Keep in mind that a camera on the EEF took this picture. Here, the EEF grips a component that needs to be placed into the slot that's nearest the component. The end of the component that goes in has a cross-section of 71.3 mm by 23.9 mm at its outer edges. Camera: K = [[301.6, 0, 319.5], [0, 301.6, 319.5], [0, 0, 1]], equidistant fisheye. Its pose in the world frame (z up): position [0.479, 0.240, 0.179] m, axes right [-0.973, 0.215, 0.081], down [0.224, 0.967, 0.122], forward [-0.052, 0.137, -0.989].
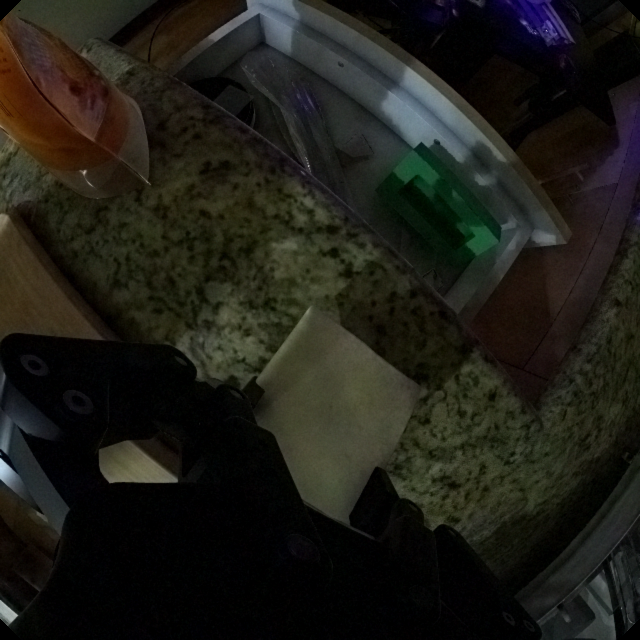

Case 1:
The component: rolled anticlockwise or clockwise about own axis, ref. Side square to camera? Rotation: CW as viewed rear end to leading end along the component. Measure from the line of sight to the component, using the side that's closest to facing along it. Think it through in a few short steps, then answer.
Across its leading end, its midline runs from (305, 313) to (411, 391)
Square to the camera, that would run from (302, 321) to (418, 386)
So it's rolled about 13° clockwise
=> clockwise
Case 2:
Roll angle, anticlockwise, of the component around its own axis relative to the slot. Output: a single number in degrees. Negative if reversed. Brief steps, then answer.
Across its leading end, its midline runs from (305, 313) to (411, 391)
Matched to the slot, that would run from (309, 309) to (405, 392)
So it's rolled about 8° anticlockwise
=> 8
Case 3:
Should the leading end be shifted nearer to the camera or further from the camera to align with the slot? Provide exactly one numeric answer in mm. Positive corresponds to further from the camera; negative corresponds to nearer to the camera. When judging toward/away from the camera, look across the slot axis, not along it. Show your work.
Leading end at (360, 353), slot at (437, 213)
Gap along the axis ≈ 164.4 mm
Pushed straight in, it lands at (439, 209)
Its miss has a component of 3.9 px nearer to the camera
Scale that way ≈ 0.95 px/mm
Offset = 3.9 / 0.95 = 4.1 mm
=> 4.1
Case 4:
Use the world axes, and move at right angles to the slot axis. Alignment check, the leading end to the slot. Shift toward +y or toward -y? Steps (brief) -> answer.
Move to the right ≈ 0.1 mm, along [-0.71, 0.64, 0.30]
Move further from the camera ≈ 4.1 mm, along [0.21, 0.59, -0.78]
y: 0.1 × 0.64 + 4.1 × 0.59 = 2.5 mm
=> +y
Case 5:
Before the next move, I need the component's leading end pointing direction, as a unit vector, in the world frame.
[-0.66, -0.49, -0.57]
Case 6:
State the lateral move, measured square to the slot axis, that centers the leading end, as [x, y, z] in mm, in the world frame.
[0.8, 2.5, -3.2]
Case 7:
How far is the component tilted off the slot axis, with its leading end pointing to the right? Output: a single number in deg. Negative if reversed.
-1
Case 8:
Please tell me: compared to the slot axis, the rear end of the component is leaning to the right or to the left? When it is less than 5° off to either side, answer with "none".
none
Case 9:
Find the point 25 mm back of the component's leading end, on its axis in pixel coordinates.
(338, 393)
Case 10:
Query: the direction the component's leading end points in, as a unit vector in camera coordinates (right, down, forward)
[0.49, -0.69, 0.53]
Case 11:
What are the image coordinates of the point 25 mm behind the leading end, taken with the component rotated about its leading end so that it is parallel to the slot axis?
(337, 393)
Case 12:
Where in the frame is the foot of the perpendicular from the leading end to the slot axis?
(359, 357)
